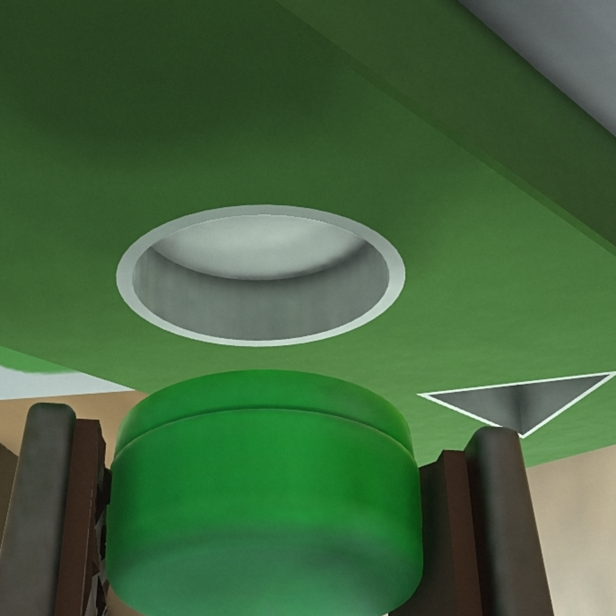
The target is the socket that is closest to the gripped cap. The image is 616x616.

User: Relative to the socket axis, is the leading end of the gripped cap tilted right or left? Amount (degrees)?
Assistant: 0°
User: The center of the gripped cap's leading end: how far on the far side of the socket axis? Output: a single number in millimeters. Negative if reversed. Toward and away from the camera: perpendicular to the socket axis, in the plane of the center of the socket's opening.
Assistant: -12.9
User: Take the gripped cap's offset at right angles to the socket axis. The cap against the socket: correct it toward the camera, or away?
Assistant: away
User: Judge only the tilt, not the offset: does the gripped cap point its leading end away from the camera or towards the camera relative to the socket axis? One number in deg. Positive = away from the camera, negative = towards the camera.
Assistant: 8
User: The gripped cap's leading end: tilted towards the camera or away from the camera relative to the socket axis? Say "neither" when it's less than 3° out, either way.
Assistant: Away
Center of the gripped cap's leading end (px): (263, 447)
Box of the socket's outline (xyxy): [132, 214, 389, 340]
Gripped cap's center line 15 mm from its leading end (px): (264, 591)
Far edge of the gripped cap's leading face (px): (264, 507)
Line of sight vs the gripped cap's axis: 62°
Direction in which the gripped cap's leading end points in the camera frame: [0.00, -0.88, 0.48]
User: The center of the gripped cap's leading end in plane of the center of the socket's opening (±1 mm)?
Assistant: No
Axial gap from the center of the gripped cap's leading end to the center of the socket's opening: 25.3 mm
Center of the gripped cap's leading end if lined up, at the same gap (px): (262, 485)
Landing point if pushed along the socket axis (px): (261, 227)
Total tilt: 8°
